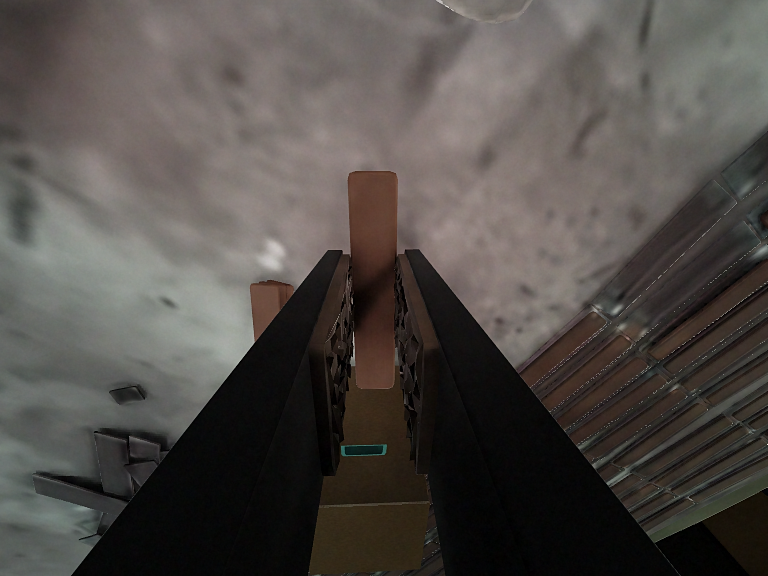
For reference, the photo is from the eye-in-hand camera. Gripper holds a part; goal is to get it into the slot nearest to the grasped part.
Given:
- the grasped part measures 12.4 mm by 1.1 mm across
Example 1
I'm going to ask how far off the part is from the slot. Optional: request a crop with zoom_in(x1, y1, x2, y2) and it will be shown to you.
zoom_in(220, 220, 490, 490)
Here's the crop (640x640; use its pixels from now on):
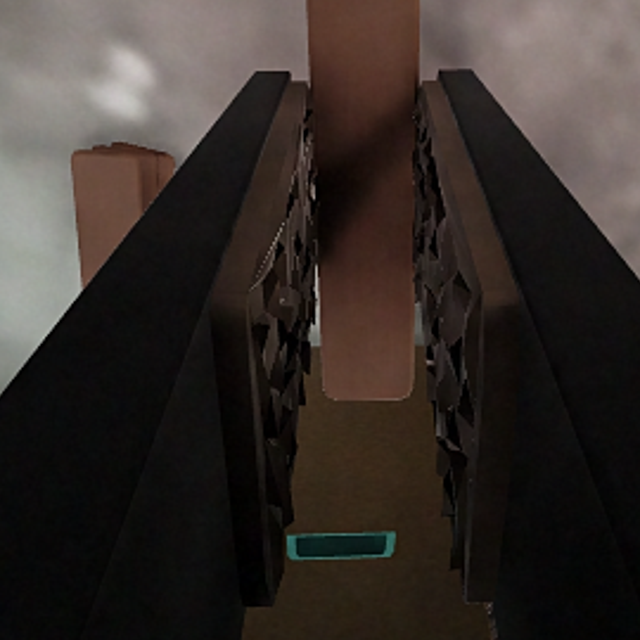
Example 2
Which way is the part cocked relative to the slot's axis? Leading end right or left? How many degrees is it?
1° right
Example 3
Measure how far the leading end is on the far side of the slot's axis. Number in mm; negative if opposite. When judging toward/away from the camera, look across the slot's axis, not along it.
-2.3
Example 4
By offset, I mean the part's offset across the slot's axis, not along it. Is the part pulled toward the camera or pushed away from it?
pulled
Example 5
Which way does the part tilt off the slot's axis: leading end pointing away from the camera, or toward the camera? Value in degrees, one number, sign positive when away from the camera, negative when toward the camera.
-4
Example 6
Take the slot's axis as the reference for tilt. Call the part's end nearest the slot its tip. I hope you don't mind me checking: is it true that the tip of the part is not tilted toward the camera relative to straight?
No
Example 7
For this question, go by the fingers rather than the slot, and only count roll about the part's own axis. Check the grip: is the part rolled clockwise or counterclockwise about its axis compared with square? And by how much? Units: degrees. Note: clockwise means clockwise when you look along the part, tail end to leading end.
1° clockwise
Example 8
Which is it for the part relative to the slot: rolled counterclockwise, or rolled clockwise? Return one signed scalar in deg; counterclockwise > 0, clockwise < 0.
-2
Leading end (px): (368, 400)
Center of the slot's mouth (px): (341, 545)
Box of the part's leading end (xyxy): [324, 397, 410, 403]
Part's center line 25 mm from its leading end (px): (366, 237)
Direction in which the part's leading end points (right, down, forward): [0.00, 0.93, 0.37]
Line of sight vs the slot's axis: 36°
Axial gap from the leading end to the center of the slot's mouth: 33.0 mm
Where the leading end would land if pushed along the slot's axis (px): (366, 558)
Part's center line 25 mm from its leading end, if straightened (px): (369, 244)
